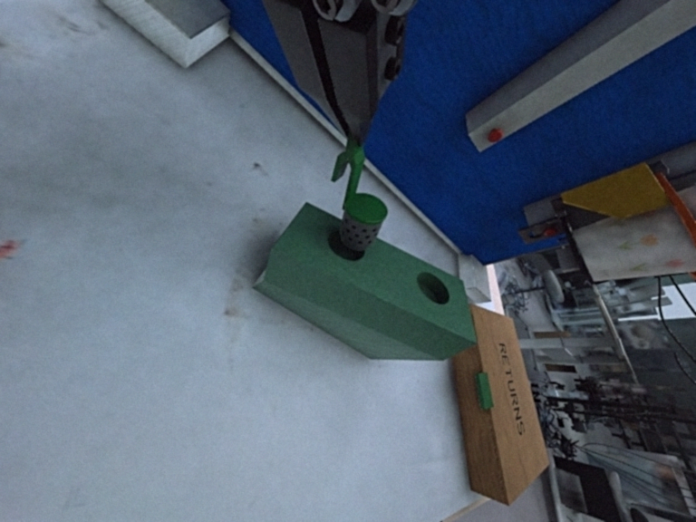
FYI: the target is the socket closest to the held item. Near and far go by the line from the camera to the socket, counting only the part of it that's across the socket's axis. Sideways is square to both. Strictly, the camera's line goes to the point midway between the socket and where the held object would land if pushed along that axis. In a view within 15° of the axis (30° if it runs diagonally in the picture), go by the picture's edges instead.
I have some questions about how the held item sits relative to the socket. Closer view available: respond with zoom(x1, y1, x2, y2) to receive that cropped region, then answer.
zoom(260, 80, 460, 280)
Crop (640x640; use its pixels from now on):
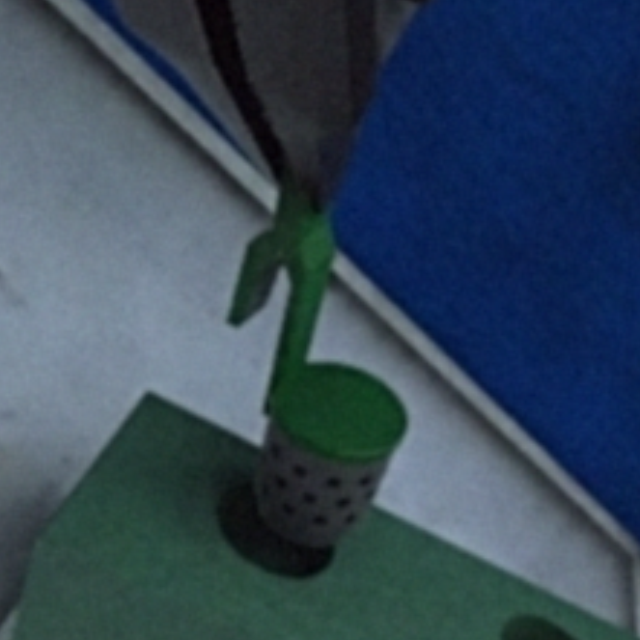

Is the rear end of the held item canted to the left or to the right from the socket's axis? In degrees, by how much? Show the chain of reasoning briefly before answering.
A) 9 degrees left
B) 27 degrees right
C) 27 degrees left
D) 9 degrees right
Leading end at (306, 509)
50 mm back along its center line: (379, 289)
If it were straight, that would be at (437, 292)
The difference has a component of 51.3 px to the left
At about 6.41 px/mm, that's 51.3 / 6.41 = 8.0 mm
Its rear end leans asin(8.0 / 50) = 9° that way, so its leading end points to the right
=> A

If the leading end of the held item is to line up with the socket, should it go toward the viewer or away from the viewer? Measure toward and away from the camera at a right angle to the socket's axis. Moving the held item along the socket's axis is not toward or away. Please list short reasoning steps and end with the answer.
Leading end at (306, 509), socket at (276, 528)
Gap along the axis ≈ 2.7 mm
Pushed straight in, it lands at (301, 518)
Its miss has a component of 20.9 px away from the viewer
Scale that way ≈ 3.01 px/mm
Offset = 20.9 / 3.01 = 6.9 mm
=> Toward

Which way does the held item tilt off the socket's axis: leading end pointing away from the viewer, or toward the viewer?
Away

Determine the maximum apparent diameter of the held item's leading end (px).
102

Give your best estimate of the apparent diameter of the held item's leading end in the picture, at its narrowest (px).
73

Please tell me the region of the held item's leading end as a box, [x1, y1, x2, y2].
[256, 472, 355, 549]

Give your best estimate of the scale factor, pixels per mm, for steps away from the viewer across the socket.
3.1

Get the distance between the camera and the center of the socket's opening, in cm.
14.7 cm
